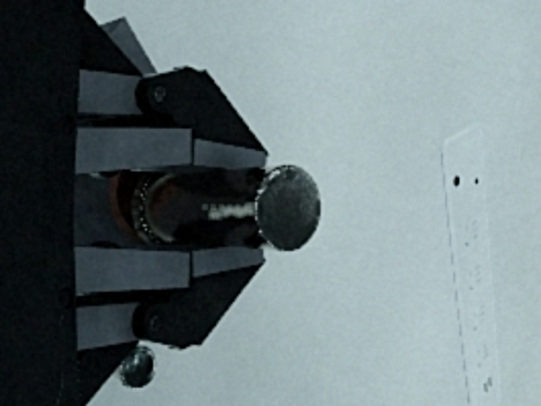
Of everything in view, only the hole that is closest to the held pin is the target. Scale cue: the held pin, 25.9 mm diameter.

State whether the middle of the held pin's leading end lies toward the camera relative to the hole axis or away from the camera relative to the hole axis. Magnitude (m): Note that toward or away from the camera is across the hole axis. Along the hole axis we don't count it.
away, 0.0035 m
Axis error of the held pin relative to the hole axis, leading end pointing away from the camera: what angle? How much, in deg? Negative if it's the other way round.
+7
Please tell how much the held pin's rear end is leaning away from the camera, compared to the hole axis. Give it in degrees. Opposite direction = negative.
-7
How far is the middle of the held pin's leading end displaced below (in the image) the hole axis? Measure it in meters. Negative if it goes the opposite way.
+0.0047
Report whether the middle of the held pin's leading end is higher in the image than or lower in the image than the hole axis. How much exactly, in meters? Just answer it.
lower, 0.0047 m
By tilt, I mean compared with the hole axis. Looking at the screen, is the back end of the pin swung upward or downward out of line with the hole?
upward
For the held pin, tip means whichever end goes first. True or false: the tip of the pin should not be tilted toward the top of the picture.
False
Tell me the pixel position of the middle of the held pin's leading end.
(165, 207)
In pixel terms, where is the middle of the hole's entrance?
(153, 190)
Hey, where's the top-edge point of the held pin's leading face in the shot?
(171, 165)
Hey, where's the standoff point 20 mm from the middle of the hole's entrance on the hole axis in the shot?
(188, 194)
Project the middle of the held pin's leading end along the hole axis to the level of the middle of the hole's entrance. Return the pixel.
(160, 206)
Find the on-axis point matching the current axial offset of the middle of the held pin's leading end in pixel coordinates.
(159, 190)
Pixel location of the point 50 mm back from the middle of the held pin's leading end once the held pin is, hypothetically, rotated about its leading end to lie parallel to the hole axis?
(270, 224)
